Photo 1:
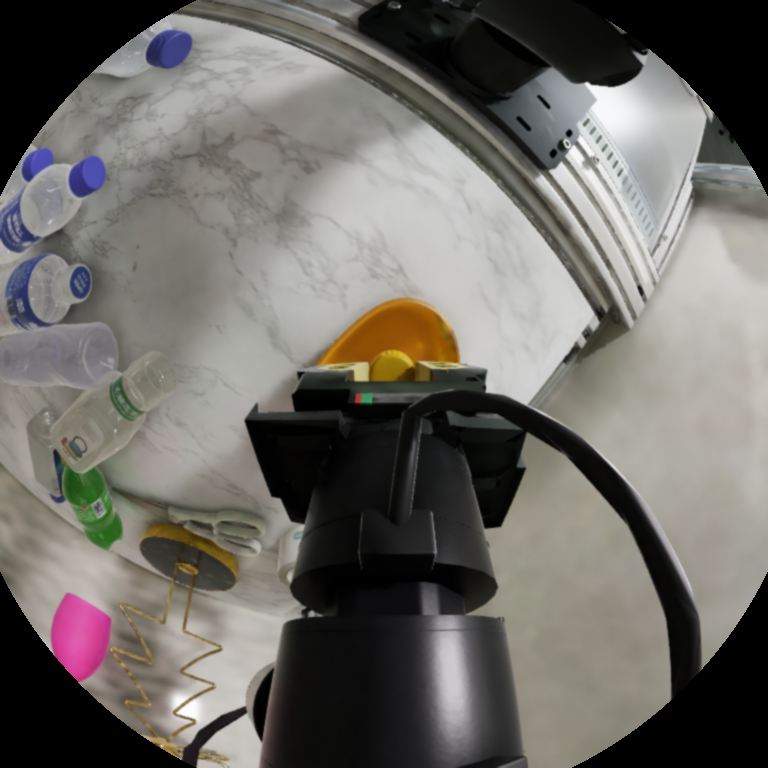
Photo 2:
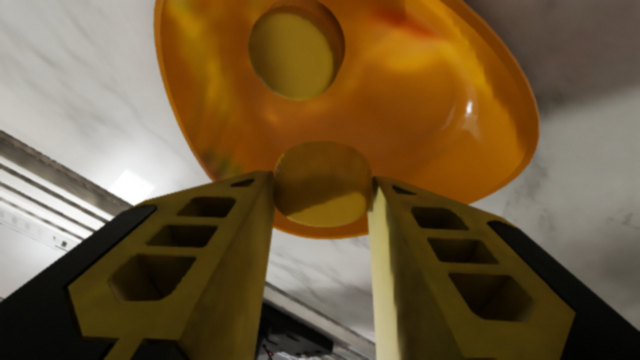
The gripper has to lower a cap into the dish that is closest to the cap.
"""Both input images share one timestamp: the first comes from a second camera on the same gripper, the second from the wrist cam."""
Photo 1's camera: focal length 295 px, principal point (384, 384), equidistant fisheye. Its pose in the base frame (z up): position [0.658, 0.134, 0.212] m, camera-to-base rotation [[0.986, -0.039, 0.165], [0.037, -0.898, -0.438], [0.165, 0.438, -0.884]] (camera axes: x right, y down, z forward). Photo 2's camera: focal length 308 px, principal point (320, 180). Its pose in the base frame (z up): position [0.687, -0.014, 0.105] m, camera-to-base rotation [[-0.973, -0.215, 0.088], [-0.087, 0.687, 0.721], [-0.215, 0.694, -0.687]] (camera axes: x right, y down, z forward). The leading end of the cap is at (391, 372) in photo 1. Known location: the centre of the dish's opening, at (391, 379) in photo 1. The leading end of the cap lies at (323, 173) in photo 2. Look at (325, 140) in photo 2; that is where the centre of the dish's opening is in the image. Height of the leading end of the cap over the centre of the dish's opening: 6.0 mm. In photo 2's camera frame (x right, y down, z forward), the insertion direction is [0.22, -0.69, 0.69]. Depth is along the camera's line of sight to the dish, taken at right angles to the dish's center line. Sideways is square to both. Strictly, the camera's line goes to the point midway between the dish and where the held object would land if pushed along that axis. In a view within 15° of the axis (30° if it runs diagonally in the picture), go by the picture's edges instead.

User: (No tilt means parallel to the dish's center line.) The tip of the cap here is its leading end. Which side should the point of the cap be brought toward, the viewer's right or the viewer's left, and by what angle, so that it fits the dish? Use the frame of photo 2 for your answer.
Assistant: The viewer's right, 12°

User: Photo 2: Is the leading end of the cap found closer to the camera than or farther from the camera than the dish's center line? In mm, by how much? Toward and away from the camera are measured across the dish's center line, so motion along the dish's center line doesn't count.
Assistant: 8 mm farther

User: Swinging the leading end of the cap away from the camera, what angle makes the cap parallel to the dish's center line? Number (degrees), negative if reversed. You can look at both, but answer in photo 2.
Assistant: +6

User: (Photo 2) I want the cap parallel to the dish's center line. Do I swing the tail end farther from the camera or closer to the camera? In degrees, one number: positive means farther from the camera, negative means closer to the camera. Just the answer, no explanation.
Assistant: -6

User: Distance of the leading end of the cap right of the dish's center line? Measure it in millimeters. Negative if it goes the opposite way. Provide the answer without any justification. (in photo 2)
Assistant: +2

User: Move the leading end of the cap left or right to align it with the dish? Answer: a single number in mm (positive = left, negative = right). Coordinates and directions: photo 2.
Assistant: +2
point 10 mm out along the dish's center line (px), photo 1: (394, 386)
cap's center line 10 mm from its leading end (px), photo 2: (322, 199)
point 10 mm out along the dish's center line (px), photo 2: (318, 161)
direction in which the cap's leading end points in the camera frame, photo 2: [0.04, -0.81, 0.59]
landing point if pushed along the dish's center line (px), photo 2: (327, 160)
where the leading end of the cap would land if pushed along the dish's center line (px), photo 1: (390, 368)

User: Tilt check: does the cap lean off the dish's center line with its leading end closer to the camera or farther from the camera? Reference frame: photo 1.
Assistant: farther

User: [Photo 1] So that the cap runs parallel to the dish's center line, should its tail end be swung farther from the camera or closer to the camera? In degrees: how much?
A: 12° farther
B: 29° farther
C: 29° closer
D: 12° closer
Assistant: A

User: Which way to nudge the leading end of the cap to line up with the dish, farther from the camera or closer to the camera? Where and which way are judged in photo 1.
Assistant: farther
